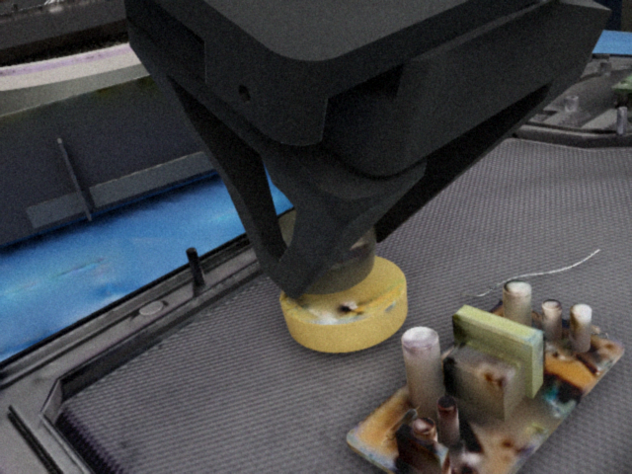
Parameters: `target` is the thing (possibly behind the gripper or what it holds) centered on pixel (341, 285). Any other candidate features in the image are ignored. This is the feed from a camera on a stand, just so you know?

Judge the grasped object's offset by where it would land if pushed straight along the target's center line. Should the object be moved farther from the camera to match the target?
No
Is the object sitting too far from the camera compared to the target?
Yes
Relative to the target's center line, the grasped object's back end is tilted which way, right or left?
Right
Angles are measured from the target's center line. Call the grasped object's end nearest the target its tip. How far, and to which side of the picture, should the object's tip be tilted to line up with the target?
4.3° to the right
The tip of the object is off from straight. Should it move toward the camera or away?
toward
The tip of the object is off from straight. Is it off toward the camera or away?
away
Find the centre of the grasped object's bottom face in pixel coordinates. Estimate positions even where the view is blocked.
(323, 260)
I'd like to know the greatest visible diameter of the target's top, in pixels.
129 px
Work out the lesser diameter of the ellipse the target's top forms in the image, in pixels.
69 px
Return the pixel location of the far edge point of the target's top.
(335, 254)
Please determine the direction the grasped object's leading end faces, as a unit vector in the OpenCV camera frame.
[0.09, 0.80, 0.59]
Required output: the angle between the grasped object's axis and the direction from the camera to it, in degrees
51.8°
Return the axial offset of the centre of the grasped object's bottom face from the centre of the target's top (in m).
0.009 m
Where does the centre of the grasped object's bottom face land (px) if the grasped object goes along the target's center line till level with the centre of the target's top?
(328, 286)
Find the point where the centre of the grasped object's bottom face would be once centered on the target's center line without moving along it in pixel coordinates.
(336, 259)
